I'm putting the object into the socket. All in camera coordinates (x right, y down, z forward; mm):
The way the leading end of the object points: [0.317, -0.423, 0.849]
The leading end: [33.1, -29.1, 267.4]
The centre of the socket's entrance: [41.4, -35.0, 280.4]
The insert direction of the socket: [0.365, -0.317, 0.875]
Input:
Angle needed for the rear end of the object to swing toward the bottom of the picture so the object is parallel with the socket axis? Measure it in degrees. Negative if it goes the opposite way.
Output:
-6.3

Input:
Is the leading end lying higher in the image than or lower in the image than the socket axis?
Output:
lower

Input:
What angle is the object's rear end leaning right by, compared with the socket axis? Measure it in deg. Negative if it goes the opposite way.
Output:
+2.8

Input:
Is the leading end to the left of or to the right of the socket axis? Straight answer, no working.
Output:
left
